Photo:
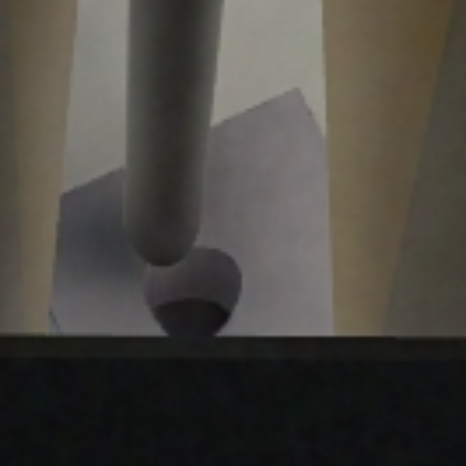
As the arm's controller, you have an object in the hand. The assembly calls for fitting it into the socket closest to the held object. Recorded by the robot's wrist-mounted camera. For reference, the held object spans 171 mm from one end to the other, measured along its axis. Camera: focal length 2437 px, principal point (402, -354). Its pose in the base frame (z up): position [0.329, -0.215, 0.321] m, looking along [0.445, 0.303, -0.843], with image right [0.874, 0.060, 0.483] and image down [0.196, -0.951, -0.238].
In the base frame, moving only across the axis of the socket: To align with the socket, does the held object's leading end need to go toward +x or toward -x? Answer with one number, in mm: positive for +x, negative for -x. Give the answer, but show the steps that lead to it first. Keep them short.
Move to the right ≈ 3.1 mm, along [0.92, 0.03, 0.40]
Move away from the viewer ≈ -4.5 mm, along [0.07, 0.97, -0.24]
x: 3.1 × 0.92 + -4.5 × 0.07 = 2.5 mm
=> +2.5
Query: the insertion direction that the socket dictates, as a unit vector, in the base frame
[0.40, -0.25, -0.88]
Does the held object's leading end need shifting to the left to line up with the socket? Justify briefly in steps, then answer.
Leading end at (162, 227), socket at (192, 291)
Gap along the axis ≈ 4.9 mm
Pushed straight in, it lands at (162, 243)
Its miss has a component of 32.8 px to the left
Scale that way ≈ 10.63 px/mm
Offset = 32.8 / 10.63 = 3.1 mm
=> No
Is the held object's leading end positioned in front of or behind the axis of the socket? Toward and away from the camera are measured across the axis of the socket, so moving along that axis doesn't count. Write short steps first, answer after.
Leading end at (162, 227), socket at (192, 291)
Gap along the axis ≈ 4.9 mm
Pushed straight in, it lands at (162, 243)
Its miss has a component of 46.6 px away from the viewer
Scale that way ≈ 10.45 px/mm
Offset = 46.6 / 10.45 = 4.5 mm
=> Behind
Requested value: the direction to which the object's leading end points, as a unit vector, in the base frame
[0.39, -0.25, -0.89]
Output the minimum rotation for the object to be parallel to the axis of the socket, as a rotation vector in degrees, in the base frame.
[0, 0, 0]
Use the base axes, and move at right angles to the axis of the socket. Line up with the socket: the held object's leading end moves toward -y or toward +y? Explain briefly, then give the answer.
Move to the right ≈ 3.1 mm, along [0.92, 0.03, 0.40]
Move away from the viewer ≈ -4.5 mm, along [0.07, 0.97, -0.24]
y: 3.1 × 0.03 + -4.5 × 0.97 = -4.3 mm
=> -y
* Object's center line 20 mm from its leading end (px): (167, 152)
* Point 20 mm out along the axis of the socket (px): (197, 222)
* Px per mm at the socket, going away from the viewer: 10.6
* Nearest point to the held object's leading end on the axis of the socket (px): (193, 275)
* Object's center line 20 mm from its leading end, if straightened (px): (165, 152)
